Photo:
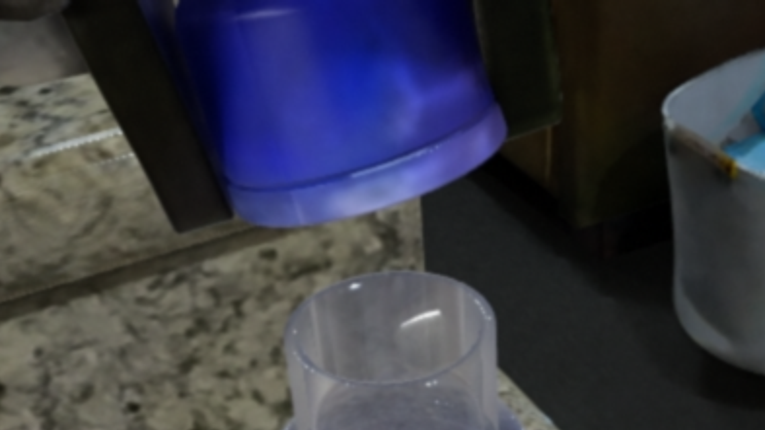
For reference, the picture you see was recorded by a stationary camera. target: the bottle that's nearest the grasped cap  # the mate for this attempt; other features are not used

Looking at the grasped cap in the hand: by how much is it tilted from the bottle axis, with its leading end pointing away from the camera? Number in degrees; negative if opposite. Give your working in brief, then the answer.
If it were straight, the grasped cap would be seen about 63° from end-on
It's seen about 74° from end-on
Its top leans 74 - 63 = 11° farther from the camera, so its leading end points closer to the camera
Answer: -11

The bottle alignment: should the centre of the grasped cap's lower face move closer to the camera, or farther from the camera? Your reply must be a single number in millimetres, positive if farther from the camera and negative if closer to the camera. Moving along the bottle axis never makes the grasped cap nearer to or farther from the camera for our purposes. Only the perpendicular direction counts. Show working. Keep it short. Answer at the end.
Leading end at (369, 168), bottle at (388, 327)
Gap along the axis ≈ 20.8 mm
Pushed straight on, it lands at (383, 326)
Its miss has a component of 1.3 px farther from the camera
Scale that way ≈ 4.74 px/mm
Offset = 1.3 / 4.74 = 0.3 mm
Answer: -0.3

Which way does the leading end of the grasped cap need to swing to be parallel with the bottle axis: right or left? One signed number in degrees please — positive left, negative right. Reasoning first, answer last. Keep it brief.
Leading end at (369, 168)
10 mm back along its center line: (343, 79)
If it were straight, that would be at (362, 82)
The difference has a component of 18.3 px left
At about 9.56 px/mm, that's 18.3 / 9.56 = 1.9 mm
Its top leans asin(1.9 / 10) = 11° that way, so its leading end points right
Answer: 11
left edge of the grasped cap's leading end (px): (236, 207)
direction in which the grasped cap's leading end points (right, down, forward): [0.28, 0.85, 0.44]
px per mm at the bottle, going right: 8.4
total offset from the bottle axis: 0.6 mm
